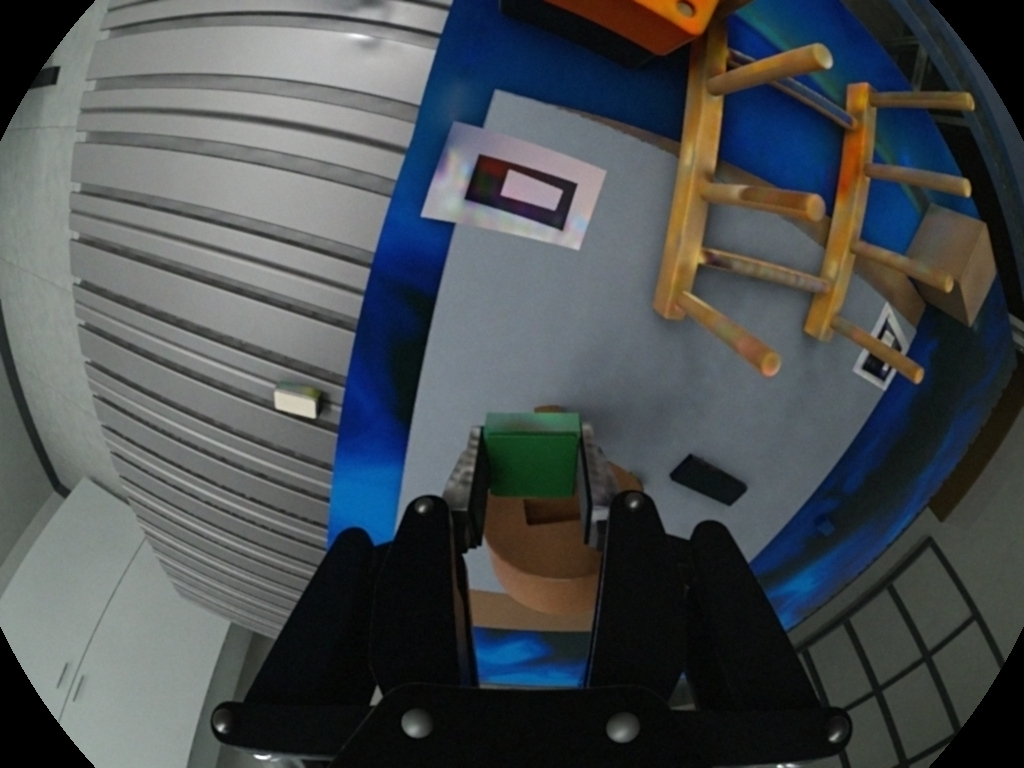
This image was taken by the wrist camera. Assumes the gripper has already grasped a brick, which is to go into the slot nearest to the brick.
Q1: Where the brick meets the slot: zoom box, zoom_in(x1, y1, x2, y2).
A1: zoom_in(400, 330, 670, 600)
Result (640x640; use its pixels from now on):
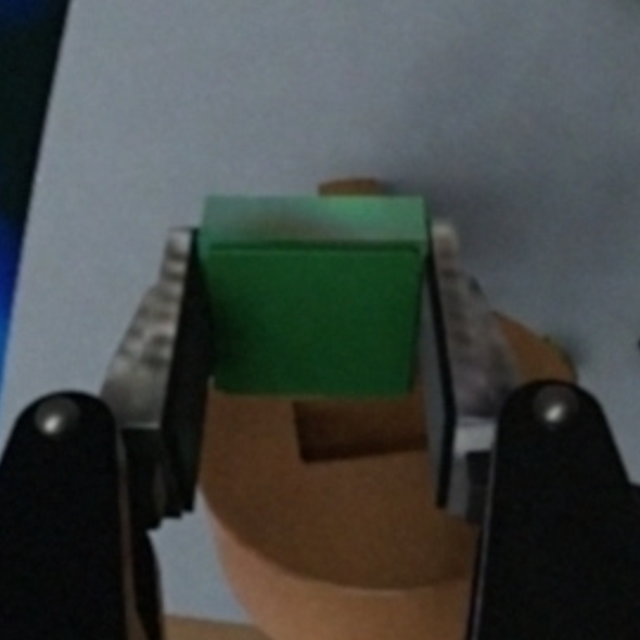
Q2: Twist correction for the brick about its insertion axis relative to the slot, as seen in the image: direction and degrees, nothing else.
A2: counterclockwise 5.5°
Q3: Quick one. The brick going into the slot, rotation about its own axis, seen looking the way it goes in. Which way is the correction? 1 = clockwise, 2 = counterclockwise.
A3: 2
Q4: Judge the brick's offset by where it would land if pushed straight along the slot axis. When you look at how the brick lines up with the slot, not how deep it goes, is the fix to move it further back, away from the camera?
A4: Yes
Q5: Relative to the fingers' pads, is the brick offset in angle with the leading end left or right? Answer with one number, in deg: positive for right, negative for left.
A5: -2.4
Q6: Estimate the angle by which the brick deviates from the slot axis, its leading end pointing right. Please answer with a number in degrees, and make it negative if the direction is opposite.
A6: -4.4
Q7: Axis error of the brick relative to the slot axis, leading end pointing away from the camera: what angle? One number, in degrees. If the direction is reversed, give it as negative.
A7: 0.8
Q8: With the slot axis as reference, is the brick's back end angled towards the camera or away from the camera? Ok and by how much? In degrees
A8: 0.8° towards
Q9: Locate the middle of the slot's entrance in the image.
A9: (390, 421)
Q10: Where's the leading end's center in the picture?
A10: (313, 375)
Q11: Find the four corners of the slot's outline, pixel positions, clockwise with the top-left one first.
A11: (291, 401), (477, 378), (494, 439), (296, 464)
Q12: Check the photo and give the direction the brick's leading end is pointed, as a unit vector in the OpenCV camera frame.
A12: [0.03, 0.85, 0.53]
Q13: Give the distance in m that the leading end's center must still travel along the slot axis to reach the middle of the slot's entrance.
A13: 0.0235 m
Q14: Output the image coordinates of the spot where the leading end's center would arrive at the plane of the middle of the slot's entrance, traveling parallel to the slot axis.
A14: (323, 464)
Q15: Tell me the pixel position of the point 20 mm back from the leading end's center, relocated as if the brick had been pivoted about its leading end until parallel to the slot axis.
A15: (303, 283)
